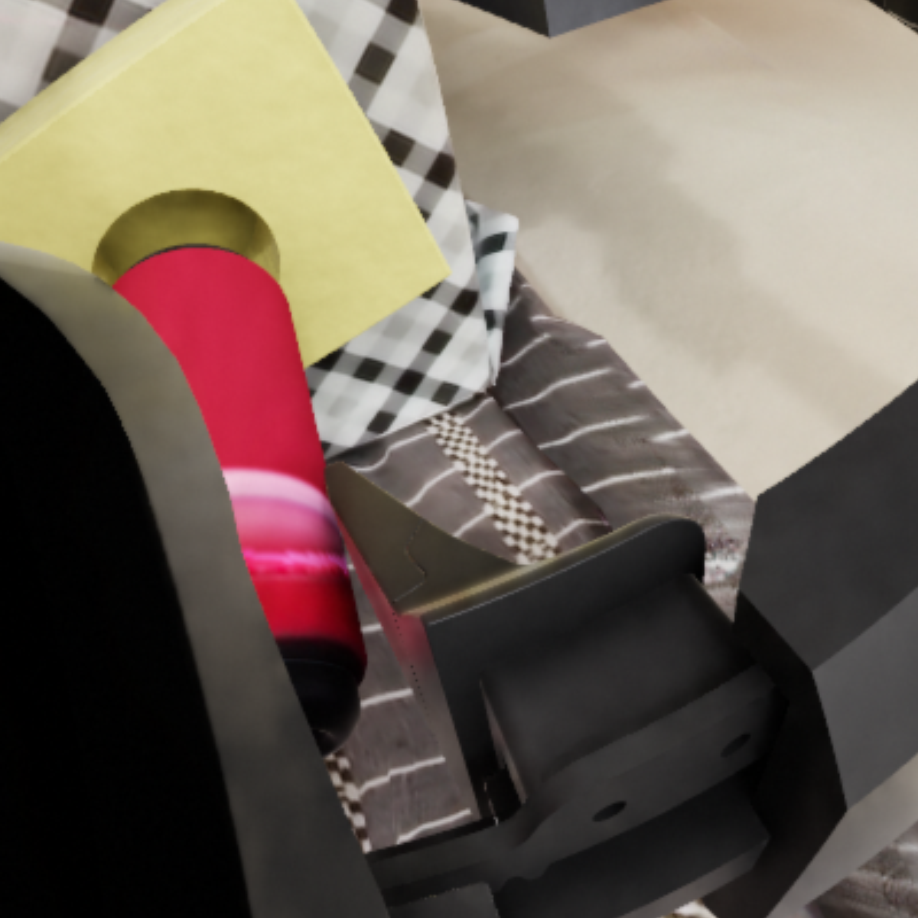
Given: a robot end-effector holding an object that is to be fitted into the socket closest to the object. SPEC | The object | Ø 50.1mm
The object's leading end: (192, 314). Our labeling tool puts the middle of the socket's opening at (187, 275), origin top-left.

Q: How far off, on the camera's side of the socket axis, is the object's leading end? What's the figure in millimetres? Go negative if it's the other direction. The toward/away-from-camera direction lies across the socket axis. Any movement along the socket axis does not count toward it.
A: -8.0
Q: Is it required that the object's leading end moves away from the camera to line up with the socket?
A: No
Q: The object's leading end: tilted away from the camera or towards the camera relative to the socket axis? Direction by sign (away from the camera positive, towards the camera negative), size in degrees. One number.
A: 0
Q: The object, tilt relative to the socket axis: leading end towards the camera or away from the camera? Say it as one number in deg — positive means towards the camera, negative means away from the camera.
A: 0
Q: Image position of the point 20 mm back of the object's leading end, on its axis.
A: (198, 363)
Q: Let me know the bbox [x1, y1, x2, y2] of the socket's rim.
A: [91, 188, 280, 350]
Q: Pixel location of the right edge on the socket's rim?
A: (279, 255)
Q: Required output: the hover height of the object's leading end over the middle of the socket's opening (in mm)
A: 6.8
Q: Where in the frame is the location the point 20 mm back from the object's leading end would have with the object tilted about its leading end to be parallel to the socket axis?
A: (202, 362)
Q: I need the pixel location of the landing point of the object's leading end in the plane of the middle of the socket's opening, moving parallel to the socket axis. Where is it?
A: (189, 300)
